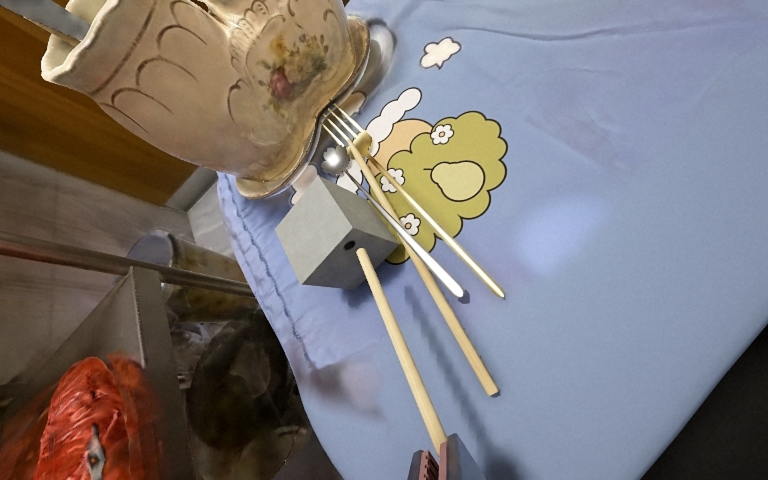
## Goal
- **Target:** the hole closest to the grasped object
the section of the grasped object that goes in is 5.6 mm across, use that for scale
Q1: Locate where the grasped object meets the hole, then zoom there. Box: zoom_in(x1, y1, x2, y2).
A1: zoom_in(300, 190, 400, 290)
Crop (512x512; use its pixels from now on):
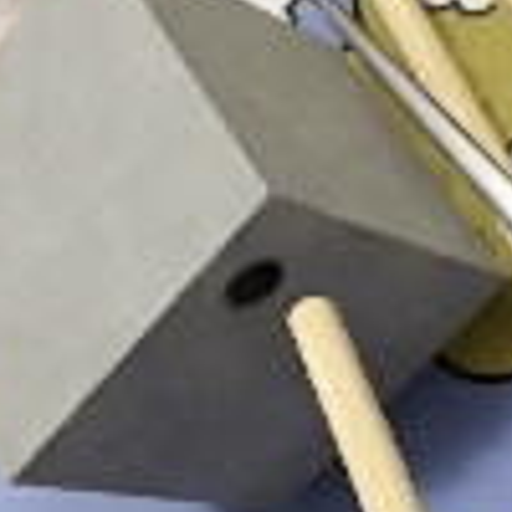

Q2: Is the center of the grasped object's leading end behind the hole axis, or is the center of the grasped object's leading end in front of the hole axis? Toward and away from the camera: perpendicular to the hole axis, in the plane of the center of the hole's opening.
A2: in front

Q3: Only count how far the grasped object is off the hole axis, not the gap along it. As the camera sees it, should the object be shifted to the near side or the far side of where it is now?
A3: the far side

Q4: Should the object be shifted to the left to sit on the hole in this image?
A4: Yes

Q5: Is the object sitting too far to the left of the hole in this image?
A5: No

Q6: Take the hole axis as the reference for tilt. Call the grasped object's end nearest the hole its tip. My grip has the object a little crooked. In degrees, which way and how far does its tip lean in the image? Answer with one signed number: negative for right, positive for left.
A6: -9°

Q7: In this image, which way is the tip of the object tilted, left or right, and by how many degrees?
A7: Right, 9 degrees
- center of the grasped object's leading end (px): (309, 307)
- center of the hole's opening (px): (254, 284)
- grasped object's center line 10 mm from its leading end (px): (339, 380)
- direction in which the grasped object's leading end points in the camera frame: [-0.37, -0.76, 0.53]
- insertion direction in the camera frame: [-0.50, -0.70, 0.51]
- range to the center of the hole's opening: 18.6 cm
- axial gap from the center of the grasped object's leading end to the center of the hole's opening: 1.0 cm
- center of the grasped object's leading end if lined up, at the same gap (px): (291, 344)
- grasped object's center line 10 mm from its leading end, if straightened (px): (352, 373)
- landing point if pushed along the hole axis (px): (270, 247)
